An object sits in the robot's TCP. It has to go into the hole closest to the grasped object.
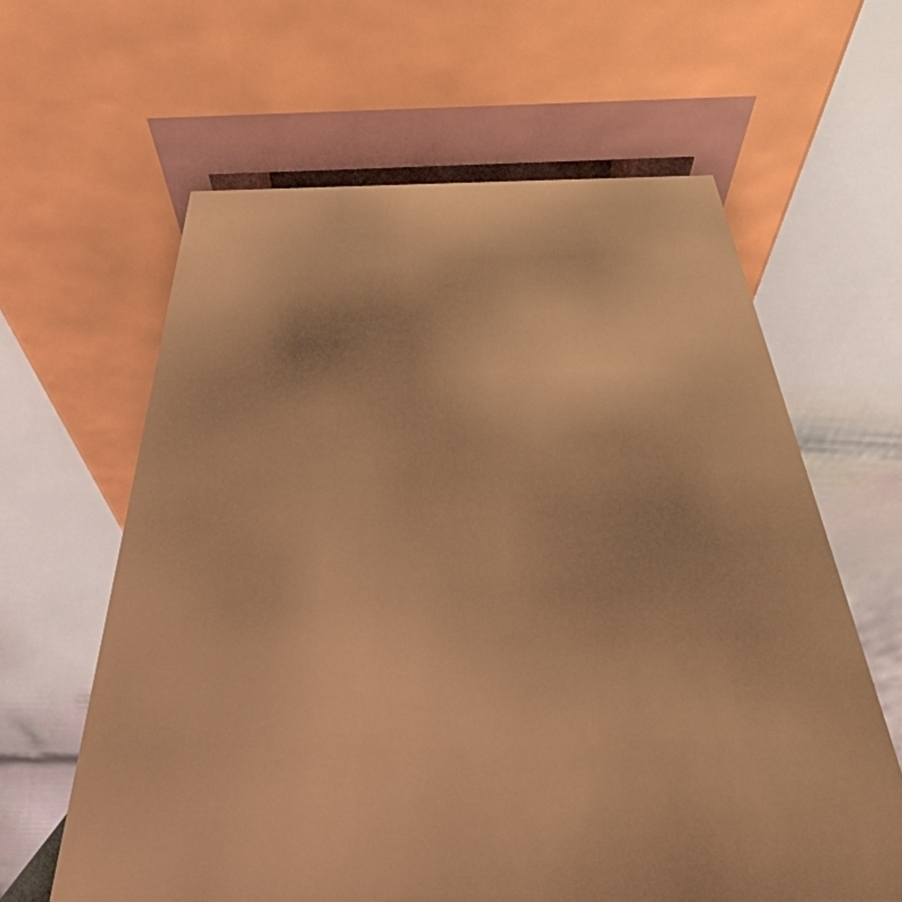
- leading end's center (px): [451, 415]
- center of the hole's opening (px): [450, 393]
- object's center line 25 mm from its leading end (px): [459, 602]
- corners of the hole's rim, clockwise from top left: [208, 174], [694, 156], [600, 528], [301, 539]
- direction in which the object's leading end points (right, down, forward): [-0.02, -0.77, 0.63]
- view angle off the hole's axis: 54 deg
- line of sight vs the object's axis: 56 deg
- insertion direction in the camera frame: [-0.03, -0.76, 0.65]
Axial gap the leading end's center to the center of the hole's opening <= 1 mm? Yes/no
no
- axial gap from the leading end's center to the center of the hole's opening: 6 mm
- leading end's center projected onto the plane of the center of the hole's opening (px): [448, 374]
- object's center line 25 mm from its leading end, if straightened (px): [462, 600]
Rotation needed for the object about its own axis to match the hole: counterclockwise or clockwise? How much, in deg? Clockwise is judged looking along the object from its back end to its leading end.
0 deg
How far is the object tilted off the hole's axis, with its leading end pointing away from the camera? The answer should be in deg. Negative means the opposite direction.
-1
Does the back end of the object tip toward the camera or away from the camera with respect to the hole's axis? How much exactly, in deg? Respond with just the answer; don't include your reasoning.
1 deg away
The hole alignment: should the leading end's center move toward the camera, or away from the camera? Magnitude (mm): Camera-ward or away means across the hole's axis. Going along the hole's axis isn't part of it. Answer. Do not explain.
4 mm away
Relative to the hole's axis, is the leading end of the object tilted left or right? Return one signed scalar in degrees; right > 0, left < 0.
1
